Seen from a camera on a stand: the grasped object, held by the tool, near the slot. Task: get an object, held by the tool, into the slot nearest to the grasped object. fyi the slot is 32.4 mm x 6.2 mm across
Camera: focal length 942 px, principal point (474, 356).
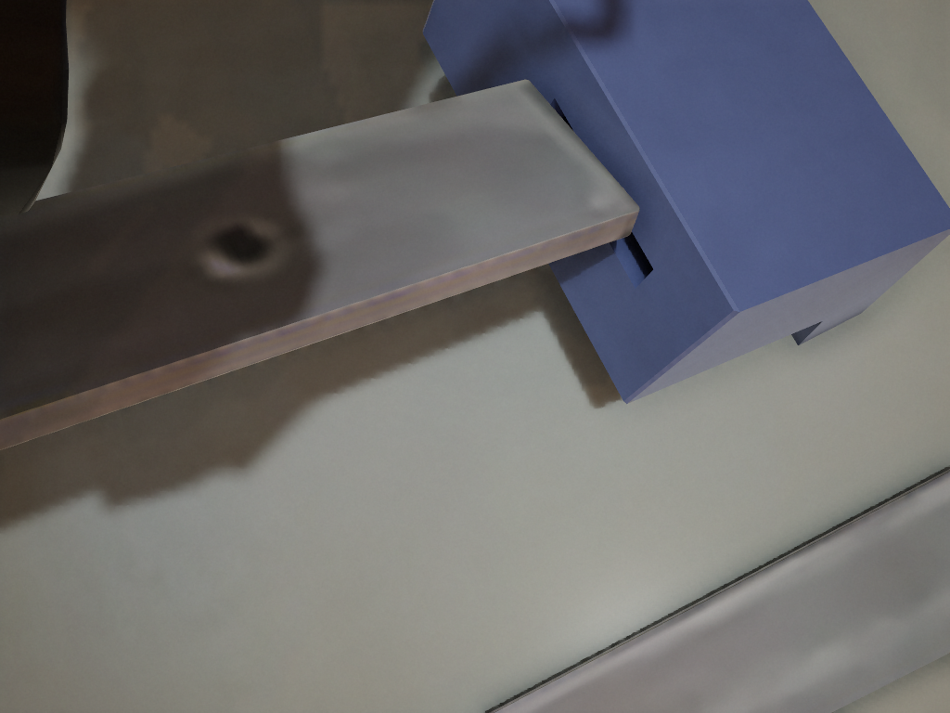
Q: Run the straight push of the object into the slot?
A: No. Twist the object 16 degrees clockwise, as seen from its back end. Shift the object 6.5 mm toward the bottom of the picture and 5.5 mm to the far side. Then slide it straight in.

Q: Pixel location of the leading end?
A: (580, 151)

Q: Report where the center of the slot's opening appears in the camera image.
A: (594, 192)

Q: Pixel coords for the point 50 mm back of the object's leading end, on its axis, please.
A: (266, 241)

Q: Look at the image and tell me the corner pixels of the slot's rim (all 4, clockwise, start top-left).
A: (554, 97), (653, 269), (635, 288), (540, 121)

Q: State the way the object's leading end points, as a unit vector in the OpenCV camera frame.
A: [0.84, -0.32, 0.44]

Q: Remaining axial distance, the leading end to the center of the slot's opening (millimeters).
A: 4.5 mm

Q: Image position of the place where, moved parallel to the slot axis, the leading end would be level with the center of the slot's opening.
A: (604, 145)

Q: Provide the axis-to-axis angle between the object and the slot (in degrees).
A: 1 degree
